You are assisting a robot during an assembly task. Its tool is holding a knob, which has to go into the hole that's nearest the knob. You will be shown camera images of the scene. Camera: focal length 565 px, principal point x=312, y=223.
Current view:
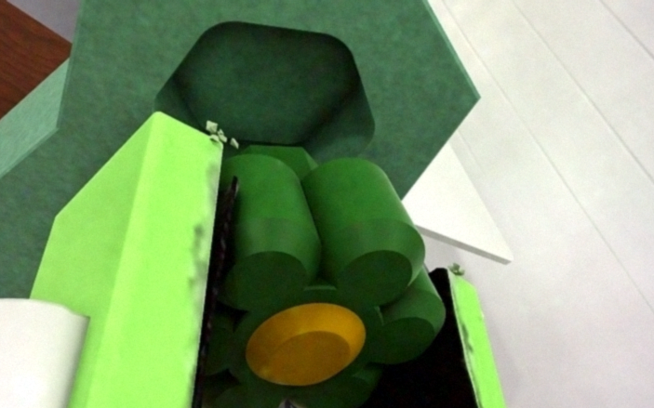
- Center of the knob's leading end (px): x=268, y=197
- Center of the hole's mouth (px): x=266, y=123
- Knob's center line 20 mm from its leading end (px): x=289, y=279
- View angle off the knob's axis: 36°
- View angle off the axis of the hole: 35°
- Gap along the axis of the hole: 20.8 mm
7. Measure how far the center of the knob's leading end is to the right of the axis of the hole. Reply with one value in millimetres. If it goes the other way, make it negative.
-0.2
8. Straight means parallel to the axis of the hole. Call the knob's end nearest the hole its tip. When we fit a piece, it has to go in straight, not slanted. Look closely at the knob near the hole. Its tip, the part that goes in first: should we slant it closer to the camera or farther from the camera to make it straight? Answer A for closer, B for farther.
A
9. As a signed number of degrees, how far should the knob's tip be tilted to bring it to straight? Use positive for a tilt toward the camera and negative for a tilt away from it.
+7°
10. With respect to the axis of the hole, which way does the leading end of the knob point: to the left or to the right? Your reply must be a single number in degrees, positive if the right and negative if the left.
-7
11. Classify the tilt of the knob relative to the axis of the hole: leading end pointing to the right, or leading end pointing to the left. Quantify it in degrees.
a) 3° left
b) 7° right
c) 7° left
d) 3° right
c
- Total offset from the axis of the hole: 0.5 mm
